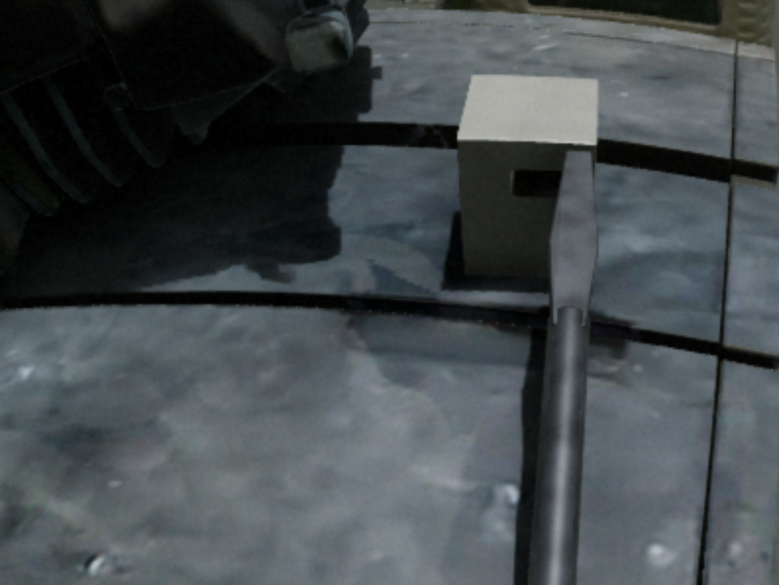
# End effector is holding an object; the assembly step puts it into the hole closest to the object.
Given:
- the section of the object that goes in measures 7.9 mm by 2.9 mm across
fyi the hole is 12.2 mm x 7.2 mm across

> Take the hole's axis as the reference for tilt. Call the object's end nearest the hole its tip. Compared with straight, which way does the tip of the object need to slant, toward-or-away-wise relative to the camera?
Away from the camera
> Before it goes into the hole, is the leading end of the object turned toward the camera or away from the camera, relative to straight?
toward
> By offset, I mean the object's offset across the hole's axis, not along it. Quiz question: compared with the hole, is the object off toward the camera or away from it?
Toward it
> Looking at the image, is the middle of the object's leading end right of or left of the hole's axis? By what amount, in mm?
right, 7.4 mm
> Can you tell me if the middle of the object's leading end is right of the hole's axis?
yes
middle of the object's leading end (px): (578, 152)
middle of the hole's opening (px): (539, 183)
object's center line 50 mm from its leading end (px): (569, 326)
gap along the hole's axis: 4.2 mm
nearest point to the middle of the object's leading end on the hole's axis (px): (538, 193)
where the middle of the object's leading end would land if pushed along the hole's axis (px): (579, 142)
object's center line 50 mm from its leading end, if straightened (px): (572, 300)
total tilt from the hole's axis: 7°
